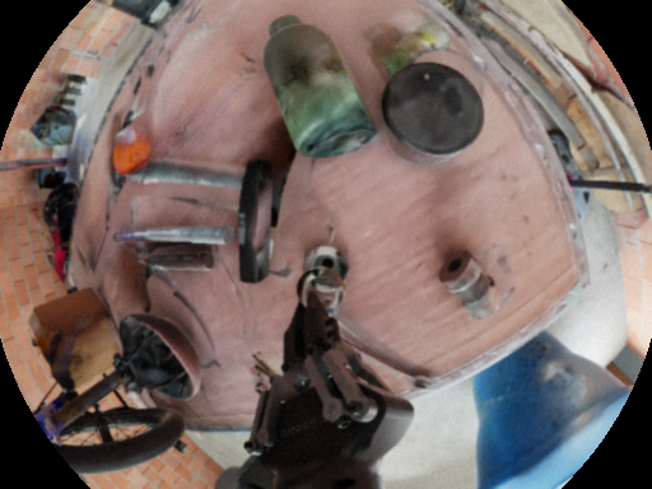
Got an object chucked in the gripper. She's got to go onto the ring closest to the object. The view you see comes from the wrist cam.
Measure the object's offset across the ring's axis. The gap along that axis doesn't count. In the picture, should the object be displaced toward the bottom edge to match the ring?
No
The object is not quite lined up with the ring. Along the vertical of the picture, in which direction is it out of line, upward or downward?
Downward
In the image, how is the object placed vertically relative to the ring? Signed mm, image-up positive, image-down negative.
-14 mm
